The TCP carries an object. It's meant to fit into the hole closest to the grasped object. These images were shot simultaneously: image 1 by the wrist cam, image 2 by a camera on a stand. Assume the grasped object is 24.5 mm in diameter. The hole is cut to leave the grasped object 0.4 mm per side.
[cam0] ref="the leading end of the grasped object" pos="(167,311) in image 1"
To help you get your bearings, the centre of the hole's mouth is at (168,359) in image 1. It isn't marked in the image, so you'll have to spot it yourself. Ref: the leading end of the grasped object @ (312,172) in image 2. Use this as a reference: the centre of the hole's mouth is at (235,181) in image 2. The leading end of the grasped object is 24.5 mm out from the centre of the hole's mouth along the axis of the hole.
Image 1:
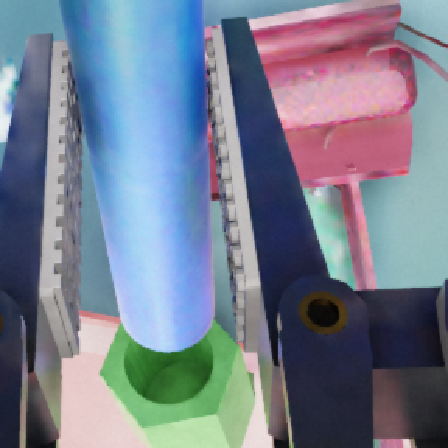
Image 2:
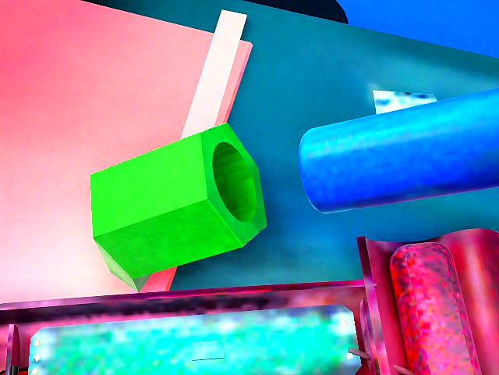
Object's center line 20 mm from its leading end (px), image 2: (380,159)
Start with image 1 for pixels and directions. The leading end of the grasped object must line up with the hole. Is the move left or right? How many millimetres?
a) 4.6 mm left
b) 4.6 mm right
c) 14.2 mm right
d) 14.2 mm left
a
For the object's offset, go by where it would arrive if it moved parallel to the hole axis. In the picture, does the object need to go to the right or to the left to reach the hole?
It needs to go to the left.
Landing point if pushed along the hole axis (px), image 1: (182,351)
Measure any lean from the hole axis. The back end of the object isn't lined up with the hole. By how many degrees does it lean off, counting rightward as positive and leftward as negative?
+7°
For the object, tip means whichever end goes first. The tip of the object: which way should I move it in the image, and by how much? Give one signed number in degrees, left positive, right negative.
-7°
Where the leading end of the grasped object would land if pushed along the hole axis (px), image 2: (239,196)
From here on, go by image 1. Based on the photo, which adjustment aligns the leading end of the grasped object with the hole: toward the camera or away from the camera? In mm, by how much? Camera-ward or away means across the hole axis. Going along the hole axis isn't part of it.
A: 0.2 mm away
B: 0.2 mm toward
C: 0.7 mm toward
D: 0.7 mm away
C
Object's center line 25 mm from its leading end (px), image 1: (161,260)
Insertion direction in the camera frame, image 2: [-0.86, 0.29, 0.42]
